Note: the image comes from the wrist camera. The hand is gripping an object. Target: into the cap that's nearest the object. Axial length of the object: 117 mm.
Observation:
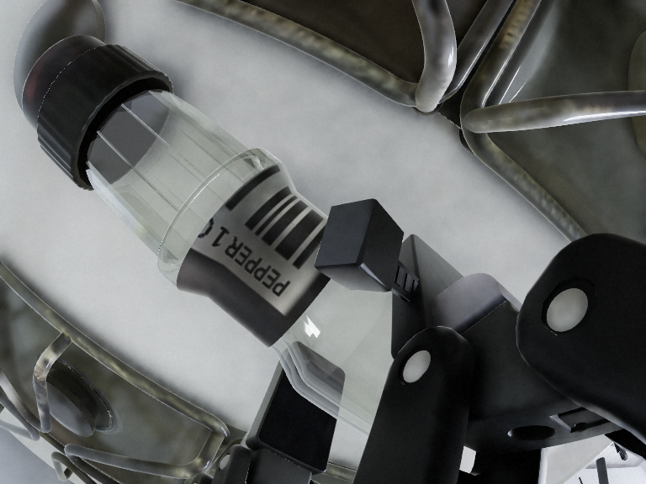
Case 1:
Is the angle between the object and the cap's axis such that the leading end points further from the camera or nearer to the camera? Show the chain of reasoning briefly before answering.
If it were straight, the object would be seen about 61° from end-on
It's seen about 54° from end-on
Its back end leans 61 - 54 = 7° nearer to the camera, so its leading end points further from the camera
Final answer: Further
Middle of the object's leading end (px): (135, 142)
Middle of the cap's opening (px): (126, 134)
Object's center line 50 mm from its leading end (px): (256, 248)
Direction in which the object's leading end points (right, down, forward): [-0.78, -0.63, -0.02]
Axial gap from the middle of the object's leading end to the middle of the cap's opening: 4.7 mm
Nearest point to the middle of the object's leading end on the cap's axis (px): (136, 141)
